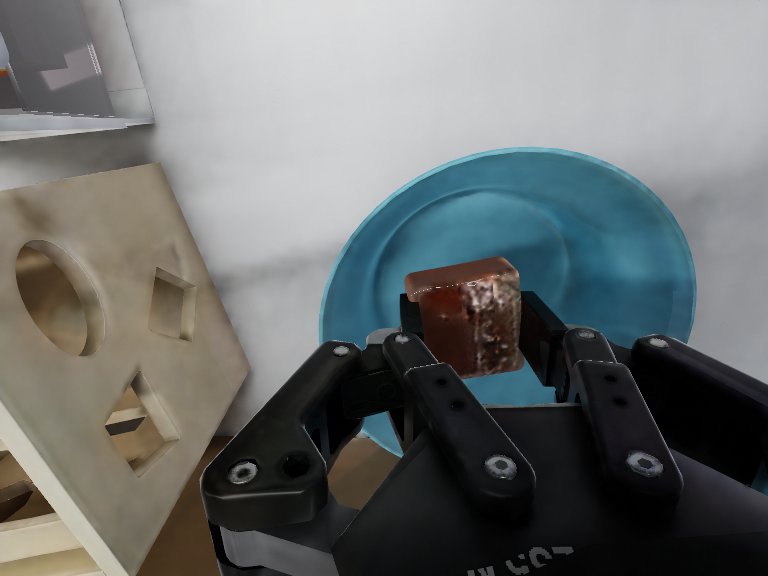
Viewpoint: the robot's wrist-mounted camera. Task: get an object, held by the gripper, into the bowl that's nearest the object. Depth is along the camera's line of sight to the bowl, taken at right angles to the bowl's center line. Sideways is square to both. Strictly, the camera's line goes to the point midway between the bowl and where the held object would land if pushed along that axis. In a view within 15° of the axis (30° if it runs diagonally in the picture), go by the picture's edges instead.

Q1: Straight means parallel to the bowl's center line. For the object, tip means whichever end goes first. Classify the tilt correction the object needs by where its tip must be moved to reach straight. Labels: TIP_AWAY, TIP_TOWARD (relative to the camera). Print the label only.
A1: TIP_TOWARD
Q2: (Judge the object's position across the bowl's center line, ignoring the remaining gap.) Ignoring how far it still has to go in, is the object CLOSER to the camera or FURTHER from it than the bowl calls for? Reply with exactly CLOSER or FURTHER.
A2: CLOSER
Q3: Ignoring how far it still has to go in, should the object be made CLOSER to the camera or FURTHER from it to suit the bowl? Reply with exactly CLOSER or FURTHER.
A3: FURTHER
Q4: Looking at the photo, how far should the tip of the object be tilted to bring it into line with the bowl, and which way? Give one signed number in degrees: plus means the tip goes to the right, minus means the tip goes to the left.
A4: 2°
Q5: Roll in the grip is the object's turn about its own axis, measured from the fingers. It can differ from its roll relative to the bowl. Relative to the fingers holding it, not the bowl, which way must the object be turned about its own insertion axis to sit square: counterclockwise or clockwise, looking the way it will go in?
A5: Clockwise
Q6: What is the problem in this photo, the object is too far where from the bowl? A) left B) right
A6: A
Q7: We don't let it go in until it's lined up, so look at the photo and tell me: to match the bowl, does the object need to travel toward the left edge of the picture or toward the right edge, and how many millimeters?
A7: Toward the right edge, 13.0 mm
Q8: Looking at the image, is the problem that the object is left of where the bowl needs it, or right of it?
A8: It's left of it.
